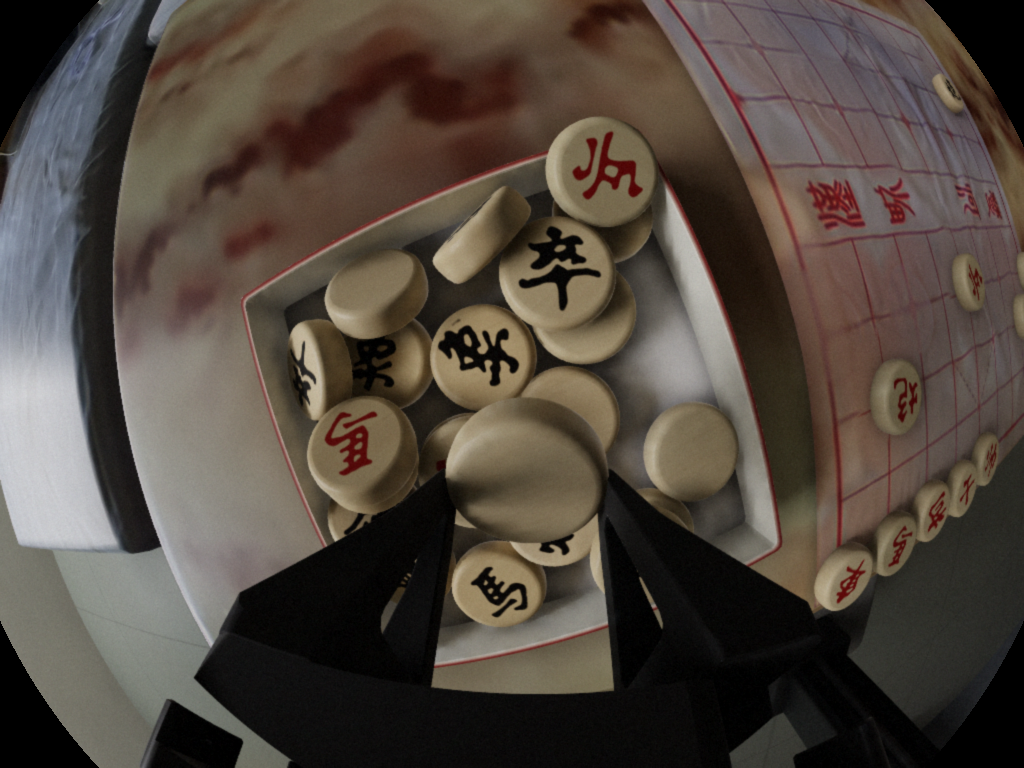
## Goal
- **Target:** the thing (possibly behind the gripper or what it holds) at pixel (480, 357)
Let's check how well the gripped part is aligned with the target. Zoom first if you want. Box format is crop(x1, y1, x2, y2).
crop(270, 200, 710, 640)
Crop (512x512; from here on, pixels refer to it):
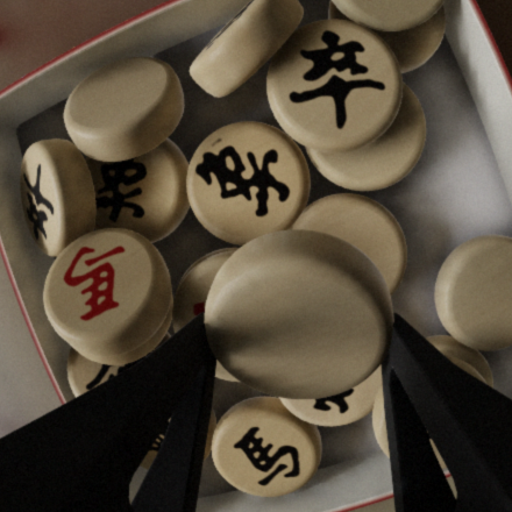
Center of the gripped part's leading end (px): (300,301)
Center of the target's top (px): (245,182)
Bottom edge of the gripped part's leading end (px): (302,361)
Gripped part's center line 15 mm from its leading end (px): (297,339)
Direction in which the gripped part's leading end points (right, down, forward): [0.09, -0.44, 0.90]
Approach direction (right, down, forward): [0.06, -0.04, 1.00]
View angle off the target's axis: 8°
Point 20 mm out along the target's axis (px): (236,181)

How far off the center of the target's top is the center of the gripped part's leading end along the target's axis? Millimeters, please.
Can't tell exactly from nearly end-on: about 36 to 53 mm. A look from the side would help.
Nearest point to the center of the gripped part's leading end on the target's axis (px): (220,178)
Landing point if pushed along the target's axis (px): (303,272)
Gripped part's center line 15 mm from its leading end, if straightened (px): (299,317)

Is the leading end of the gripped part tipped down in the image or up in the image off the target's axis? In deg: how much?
Up, 23°

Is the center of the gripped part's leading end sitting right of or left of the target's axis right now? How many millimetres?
Right, 21 mm

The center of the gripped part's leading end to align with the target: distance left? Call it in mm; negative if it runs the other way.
21

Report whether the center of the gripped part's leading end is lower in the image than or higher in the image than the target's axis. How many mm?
Lower, 32 mm

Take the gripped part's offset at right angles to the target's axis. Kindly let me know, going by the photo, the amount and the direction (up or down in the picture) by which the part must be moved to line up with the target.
Up, 32 mm
